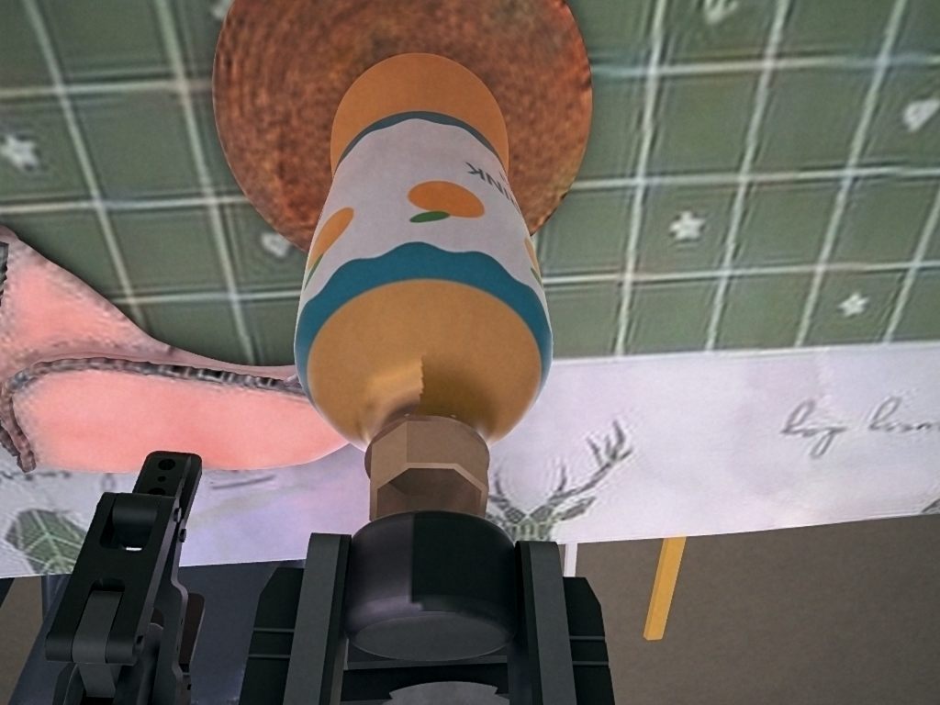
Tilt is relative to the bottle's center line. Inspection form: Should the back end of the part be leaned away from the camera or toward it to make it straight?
The back end should be leaned 15° toward the camera.

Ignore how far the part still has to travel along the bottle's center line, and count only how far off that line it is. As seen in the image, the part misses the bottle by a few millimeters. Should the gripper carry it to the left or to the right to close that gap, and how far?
To the left, 0.6 mm

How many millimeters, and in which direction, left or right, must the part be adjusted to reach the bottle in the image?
0.6 mm, left

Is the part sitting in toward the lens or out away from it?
in

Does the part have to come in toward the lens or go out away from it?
out

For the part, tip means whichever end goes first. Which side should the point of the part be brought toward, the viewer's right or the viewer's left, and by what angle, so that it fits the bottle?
The viewer's left, 2°
